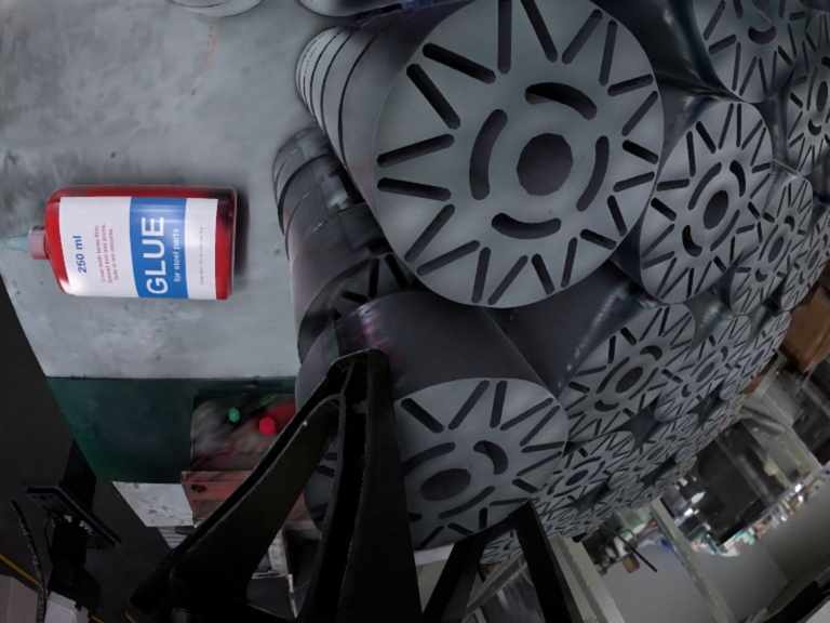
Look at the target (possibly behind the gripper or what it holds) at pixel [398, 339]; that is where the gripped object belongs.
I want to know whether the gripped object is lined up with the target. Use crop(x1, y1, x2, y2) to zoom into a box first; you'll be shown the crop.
crop(110, 110, 560, 560)
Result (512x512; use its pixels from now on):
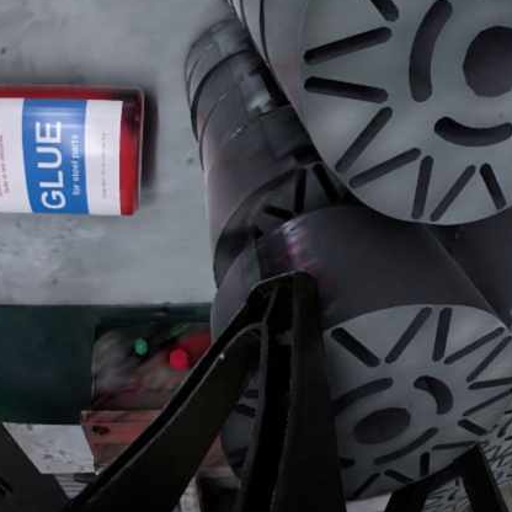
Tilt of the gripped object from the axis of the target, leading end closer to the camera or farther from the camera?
Farther
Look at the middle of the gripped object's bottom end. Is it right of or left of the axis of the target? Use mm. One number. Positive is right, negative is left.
-3.9
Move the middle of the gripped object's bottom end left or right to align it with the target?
Right
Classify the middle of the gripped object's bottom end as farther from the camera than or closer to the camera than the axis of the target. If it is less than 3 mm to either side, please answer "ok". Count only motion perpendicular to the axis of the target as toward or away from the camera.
ok
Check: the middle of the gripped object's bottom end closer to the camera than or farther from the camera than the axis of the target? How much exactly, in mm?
2.3 mm farther
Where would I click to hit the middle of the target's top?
x=328, y=260
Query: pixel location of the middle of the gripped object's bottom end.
x=338, y=318
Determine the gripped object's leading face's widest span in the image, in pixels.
250
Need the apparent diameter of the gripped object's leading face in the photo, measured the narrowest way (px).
184
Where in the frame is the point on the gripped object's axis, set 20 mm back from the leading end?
x=357, y=366
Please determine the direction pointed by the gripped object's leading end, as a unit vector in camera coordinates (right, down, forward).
[-0.27, -0.49, 0.83]
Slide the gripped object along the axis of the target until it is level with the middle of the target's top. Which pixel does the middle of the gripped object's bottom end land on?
x=319, y=269
